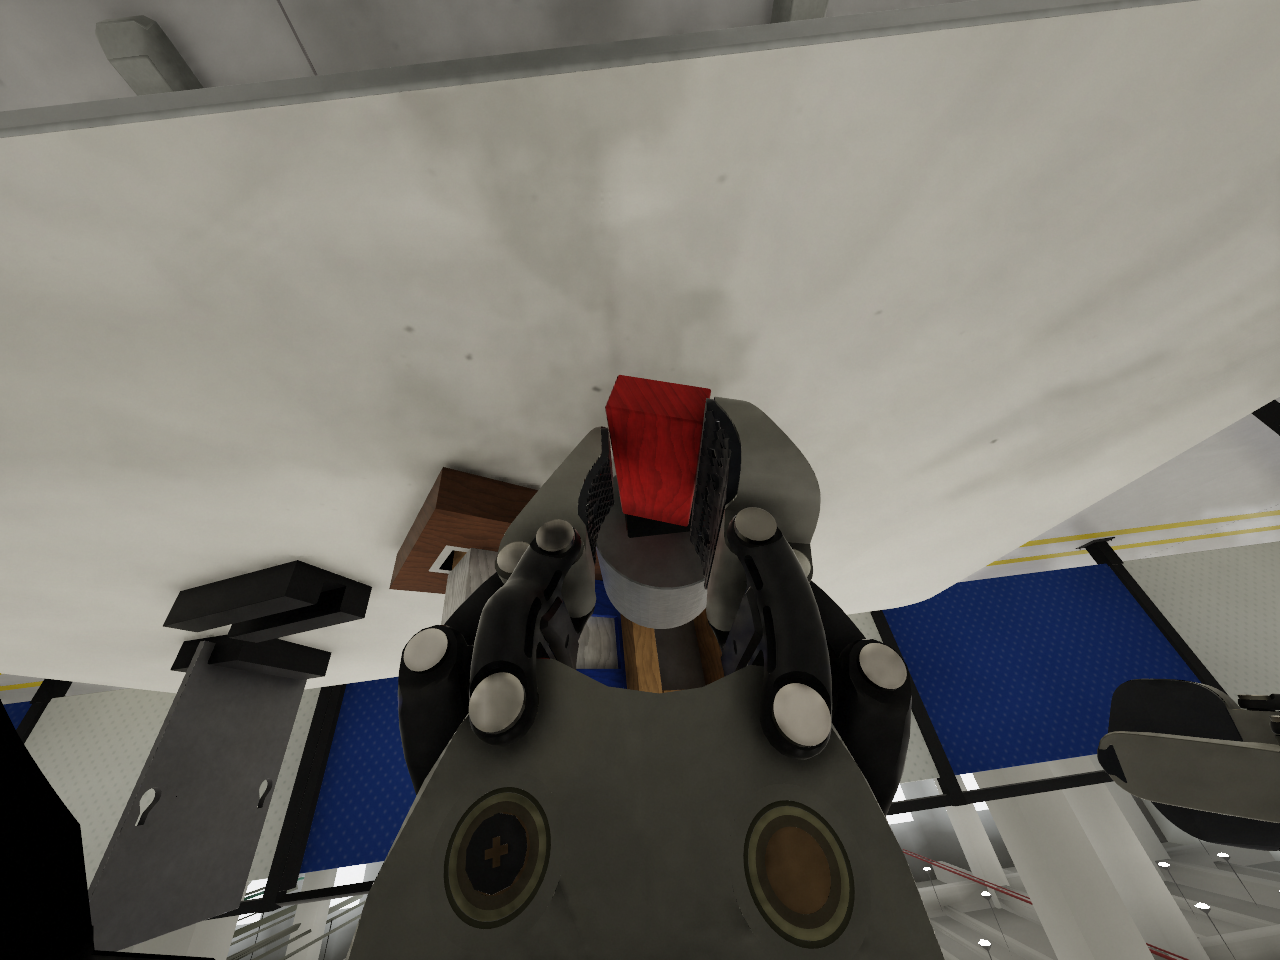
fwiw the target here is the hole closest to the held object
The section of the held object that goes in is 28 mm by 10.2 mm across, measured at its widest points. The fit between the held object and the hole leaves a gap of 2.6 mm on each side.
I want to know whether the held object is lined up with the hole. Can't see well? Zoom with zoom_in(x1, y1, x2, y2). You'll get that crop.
zoom_in(530, 370, 750, 590)
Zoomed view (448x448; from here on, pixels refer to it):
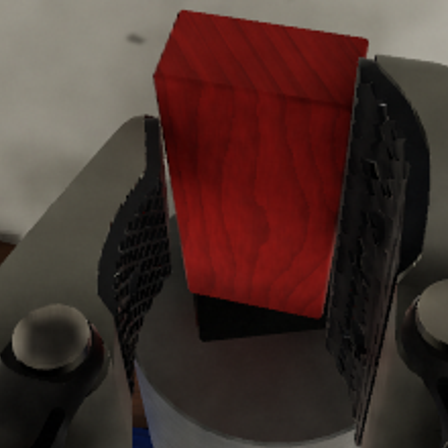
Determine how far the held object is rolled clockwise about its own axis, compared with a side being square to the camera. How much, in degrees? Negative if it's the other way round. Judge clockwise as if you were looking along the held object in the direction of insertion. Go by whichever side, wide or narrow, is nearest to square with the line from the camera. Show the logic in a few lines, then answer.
Across its leading end, its midline runs from (190, 282) to (323, 310)
Square to the camera, that would run from (188, 294) to (324, 298)
So it's rolled about 11° clockwise
=> 11
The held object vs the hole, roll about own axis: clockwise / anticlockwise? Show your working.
Across its leading end, its midline runs from (190, 282) to (323, 310)
Matched to the hole, that would run from (188, 304) to (323, 288)
So it's rolled about 21° clockwise
=> Clockwise
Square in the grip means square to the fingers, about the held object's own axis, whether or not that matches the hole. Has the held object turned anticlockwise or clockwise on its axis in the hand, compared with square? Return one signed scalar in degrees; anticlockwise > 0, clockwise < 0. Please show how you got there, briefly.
Across its leading end, its midline runs from (190, 282) to (323, 310)
Square in the fingers, that would run from (188, 294) to (324, 297)
So it's rolled about 12° clockwise
=> -12
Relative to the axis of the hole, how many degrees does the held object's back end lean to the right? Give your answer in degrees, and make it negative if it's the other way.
-1
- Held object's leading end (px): (256, 296)
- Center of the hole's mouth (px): (274, 300)
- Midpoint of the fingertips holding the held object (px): (254, 140)
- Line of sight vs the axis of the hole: 29 deg
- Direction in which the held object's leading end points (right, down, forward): [0.02, 0.56, 0.83]
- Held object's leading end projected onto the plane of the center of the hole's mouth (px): (255, 300)
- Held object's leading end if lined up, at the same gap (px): (274, 295)
